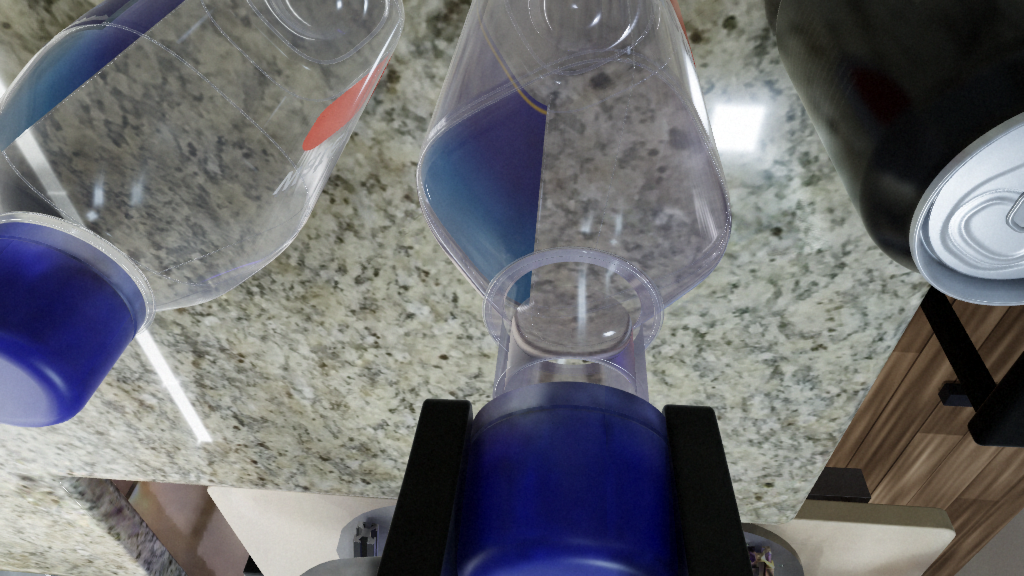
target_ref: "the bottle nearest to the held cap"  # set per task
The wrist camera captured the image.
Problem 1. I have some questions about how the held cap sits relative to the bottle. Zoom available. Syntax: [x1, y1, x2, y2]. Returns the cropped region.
[440, 216, 800, 576]
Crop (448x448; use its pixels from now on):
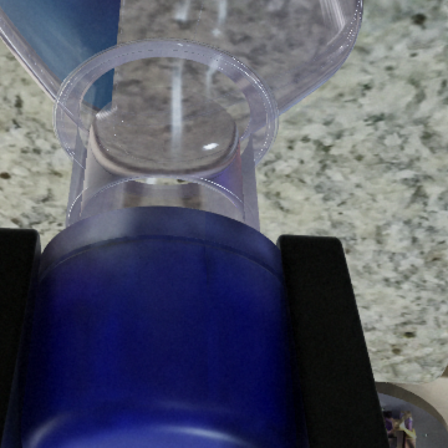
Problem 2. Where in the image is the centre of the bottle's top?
(161, 231)
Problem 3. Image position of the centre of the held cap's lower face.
(162, 275)
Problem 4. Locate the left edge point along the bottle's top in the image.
(64, 227)
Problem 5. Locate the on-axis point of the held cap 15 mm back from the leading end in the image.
(160, 395)
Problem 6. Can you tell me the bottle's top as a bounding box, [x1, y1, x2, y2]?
[65, 167, 261, 286]
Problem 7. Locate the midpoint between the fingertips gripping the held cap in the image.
(163, 290)
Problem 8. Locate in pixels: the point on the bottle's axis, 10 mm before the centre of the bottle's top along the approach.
(159, 298)
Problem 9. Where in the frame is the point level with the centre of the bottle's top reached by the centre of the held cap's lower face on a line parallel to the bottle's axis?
(163, 230)
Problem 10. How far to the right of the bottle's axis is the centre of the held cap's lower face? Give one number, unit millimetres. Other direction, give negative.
0.3
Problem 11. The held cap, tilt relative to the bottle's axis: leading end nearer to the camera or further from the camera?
Nearer
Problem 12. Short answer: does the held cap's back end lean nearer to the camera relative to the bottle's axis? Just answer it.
No
